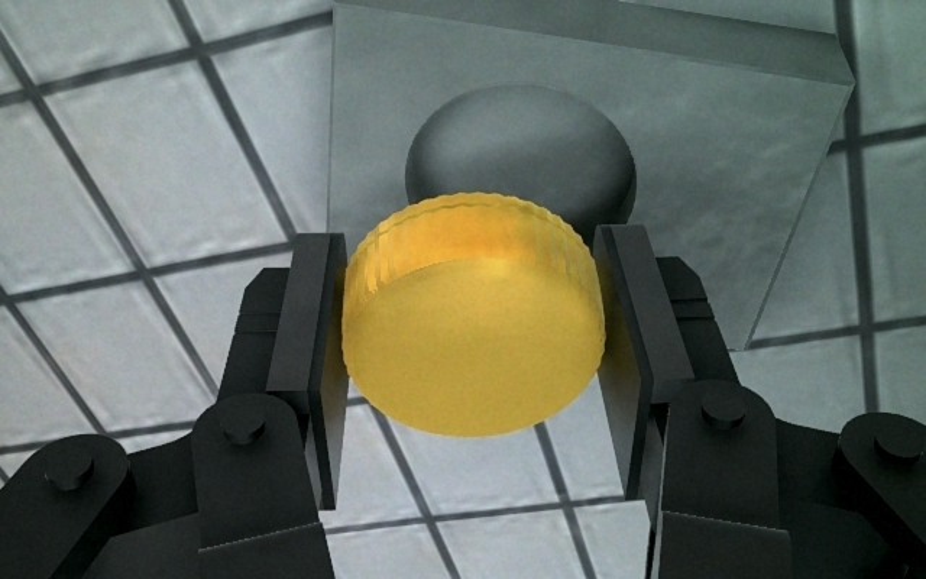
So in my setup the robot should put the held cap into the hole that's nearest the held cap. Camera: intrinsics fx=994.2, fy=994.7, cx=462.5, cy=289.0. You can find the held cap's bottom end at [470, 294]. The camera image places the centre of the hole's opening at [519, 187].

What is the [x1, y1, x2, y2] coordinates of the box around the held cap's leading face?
[342, 190, 597, 382]
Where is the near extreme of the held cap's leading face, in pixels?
[484, 190]
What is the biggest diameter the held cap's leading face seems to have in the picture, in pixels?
256 px
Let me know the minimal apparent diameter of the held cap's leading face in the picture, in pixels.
190 px
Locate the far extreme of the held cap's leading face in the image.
[459, 382]
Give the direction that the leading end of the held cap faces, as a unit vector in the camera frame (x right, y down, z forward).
[-0.04, -0.66, 0.75]
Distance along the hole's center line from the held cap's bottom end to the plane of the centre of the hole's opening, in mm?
31.2 mm
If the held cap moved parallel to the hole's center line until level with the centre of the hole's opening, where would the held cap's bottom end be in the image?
[488, 185]
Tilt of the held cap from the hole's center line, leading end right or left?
left
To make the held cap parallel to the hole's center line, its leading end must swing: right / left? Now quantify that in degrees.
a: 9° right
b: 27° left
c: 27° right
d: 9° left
a
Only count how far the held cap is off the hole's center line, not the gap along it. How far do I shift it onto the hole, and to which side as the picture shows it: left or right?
5.6 mm to the right
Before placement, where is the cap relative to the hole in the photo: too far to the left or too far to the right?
It's too far to the left.
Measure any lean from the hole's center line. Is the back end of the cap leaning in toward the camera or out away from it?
away
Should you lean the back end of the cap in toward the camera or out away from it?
toward
